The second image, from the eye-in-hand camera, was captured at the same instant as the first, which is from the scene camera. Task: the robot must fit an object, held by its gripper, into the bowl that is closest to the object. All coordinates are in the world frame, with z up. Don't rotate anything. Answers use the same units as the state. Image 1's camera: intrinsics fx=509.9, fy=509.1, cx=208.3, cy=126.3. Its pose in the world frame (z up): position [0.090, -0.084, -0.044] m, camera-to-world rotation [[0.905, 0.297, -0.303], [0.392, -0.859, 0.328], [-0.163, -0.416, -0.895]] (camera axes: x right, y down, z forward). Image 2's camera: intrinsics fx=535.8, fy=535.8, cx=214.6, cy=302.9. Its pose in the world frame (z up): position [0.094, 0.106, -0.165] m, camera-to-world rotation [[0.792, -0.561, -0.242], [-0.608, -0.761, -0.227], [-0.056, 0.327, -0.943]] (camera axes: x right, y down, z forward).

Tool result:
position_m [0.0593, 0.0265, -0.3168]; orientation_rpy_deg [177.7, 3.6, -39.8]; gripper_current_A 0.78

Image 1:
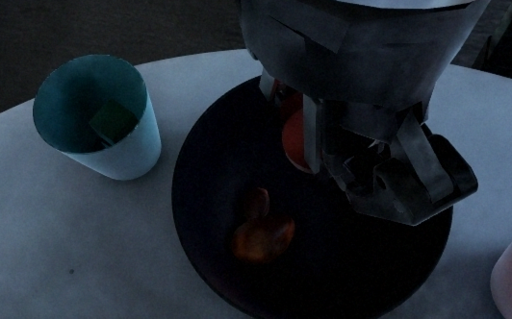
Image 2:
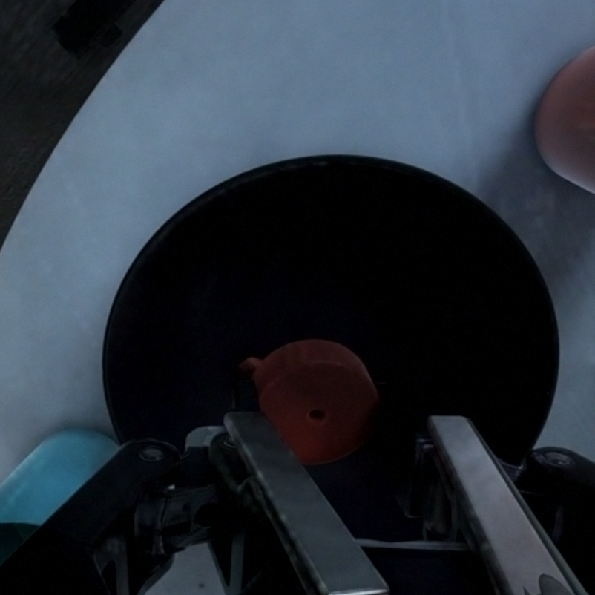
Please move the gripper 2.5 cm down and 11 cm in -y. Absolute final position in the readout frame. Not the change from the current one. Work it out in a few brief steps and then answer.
Now at [0.0593, 0.0265, -0.3168]
Move by [0.0000, -0.1100, -0.0250]
x: 0.0593 + 0.0000 = 0.0593
y: 0.0265 - 0.1100 = -0.0835
z: -0.3168 - 0.0250 = -0.3418
Answer: [0.0593, -0.0835, -0.3418]
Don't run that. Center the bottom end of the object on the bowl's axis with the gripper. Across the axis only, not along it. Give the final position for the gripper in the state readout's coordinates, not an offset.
[0.0579, 0.0098, -0.3168]
